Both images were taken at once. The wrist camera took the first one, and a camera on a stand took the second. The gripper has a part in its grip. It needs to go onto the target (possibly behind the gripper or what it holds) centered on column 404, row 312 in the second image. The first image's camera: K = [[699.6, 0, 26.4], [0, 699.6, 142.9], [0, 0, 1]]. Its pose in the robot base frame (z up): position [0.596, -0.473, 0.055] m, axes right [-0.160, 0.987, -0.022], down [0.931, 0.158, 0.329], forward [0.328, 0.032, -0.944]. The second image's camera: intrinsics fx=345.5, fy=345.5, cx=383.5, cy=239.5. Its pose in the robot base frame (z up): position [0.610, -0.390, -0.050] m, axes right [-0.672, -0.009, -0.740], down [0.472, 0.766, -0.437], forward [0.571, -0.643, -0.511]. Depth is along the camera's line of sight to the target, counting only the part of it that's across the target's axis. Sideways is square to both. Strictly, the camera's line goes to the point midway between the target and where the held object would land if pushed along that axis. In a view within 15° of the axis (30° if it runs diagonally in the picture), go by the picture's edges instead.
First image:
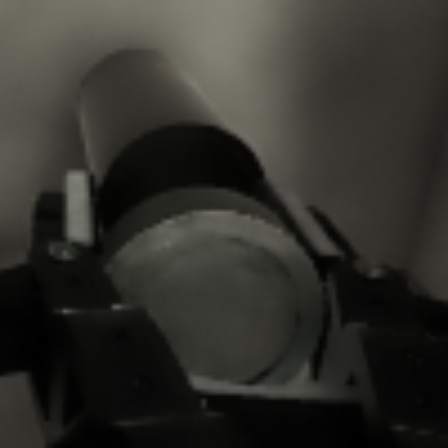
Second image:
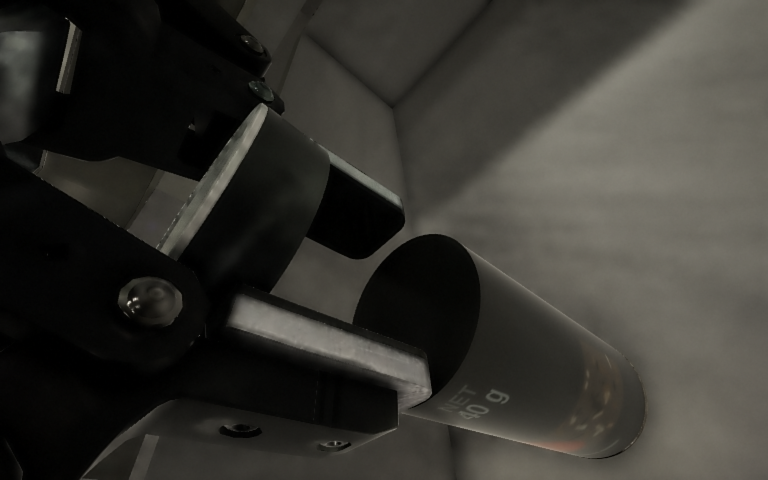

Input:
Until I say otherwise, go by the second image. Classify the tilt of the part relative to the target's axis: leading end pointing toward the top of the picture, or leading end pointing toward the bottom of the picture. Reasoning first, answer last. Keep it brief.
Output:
Leading end at [261, 238]
10 mm back along its center line: [209, 210]
If it were straight, that would be at [207, 213]
The difference has a component of 3.5 px toward the top of the picture
At about 5.89 px/mm, that's 3.5 / 5.89 = 0.6 mm
Its back end leans asin(0.6 / 10) = 3° that way, so its leading end points toward the bottom of the picture
So: down
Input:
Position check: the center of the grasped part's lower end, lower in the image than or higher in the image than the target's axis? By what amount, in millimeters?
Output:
1.2 mm higher
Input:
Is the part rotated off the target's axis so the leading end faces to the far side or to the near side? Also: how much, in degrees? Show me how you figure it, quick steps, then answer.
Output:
If it were straight, the part would be seen about 77° from end-on
It's seen about 76° from end-on
Its back end leans 77 - 76 = 1° to the near side, so its leading end points to the far side
So: 1° to the far side
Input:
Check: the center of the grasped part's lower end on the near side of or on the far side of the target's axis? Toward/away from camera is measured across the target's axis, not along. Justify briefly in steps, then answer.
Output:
The second image: leading end at [261, 238], target at [404, 312]
The first image: leading end at [194, 284], target at [182, 202]
Let g be the gap along the axis, d the offset away from the second image's camera, and s the offset downward in the second image
s ≈ -1.2 mm
In the second image it looks 29.8 mm out along the axis: 0.77 g + 0.63 d + 0.01 s = 29.8
In the first image it looks -4.4 mm across the axis (right is positive): -0.96 d + 0.28 s = -4.4
Solving: g = 35.3 mm, d = 4.2 mm
So: far side
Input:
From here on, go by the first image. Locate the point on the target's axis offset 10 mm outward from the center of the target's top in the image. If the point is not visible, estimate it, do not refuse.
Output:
[190, 220]
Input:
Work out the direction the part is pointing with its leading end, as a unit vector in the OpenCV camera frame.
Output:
[0.06, -0.28, 0.96]
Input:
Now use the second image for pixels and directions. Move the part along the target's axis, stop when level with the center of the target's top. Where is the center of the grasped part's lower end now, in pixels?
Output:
[396, 303]
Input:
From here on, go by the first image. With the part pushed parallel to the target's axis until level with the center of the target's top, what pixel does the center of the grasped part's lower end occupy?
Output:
[165, 209]
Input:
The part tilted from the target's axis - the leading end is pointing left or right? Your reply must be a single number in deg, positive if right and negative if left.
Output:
1
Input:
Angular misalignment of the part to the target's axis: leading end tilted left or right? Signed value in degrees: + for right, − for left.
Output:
1
